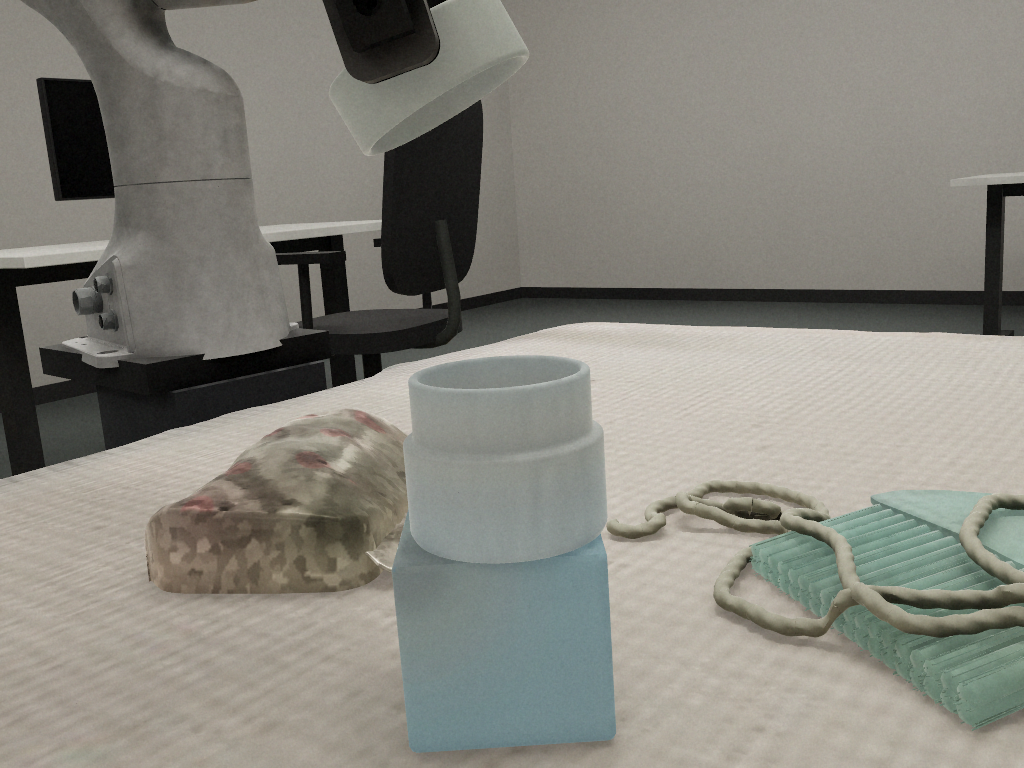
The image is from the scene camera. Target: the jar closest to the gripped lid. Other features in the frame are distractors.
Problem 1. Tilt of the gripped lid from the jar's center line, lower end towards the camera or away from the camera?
towards
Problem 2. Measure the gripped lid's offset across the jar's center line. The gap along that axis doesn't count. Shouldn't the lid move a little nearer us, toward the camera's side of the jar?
Yes
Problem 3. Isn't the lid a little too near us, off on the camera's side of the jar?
No
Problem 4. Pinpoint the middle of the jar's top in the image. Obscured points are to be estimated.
(498, 370)
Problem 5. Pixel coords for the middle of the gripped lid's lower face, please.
(447, 106)
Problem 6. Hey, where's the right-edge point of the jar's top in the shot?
(590, 364)
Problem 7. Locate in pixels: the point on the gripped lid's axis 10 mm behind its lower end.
(427, 72)
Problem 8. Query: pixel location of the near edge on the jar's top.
(501, 389)
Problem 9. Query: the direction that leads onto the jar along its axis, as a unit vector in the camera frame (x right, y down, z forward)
[0.06, 0.98, 0.20]
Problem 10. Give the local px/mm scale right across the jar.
4.0
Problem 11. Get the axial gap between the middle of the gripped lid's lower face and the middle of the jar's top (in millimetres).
65.9
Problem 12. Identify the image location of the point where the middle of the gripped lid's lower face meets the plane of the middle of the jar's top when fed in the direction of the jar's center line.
(466, 355)
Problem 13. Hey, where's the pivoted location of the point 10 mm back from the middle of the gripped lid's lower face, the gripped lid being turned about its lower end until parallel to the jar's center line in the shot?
(444, 66)
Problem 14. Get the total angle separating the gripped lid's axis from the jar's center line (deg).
27
